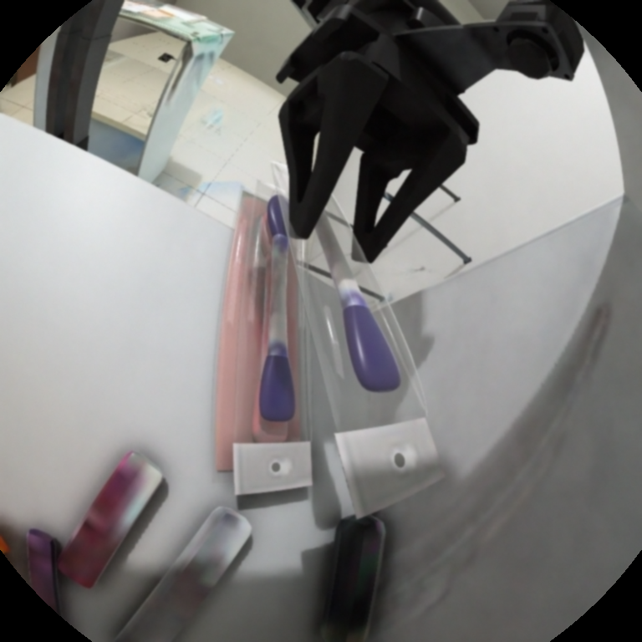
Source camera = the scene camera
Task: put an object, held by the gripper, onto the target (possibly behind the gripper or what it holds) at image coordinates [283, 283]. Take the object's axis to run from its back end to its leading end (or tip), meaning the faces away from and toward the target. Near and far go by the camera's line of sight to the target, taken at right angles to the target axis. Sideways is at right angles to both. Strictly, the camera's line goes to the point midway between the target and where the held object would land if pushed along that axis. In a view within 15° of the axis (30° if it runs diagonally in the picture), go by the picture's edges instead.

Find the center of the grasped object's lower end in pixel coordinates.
(331, 270)
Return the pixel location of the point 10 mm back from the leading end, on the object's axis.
(343, 254)
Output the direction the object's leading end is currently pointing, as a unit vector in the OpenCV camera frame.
[-0.53, 0.57, 0.63]
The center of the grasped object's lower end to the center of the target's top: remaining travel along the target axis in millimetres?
36.9 mm
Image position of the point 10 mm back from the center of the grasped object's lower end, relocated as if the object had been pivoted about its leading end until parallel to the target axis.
(346, 259)
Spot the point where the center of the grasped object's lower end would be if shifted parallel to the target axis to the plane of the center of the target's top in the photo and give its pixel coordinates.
(286, 300)
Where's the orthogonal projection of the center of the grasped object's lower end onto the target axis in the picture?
(326, 250)
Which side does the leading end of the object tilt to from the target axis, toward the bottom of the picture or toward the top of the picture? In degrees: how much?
Down, 14°
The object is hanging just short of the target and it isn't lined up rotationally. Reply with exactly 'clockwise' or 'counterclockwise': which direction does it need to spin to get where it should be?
clockwise
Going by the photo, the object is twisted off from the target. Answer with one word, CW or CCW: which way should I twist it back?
CW
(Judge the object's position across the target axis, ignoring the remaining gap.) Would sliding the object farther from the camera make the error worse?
No
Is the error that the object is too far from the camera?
No
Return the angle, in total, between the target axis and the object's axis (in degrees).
16°
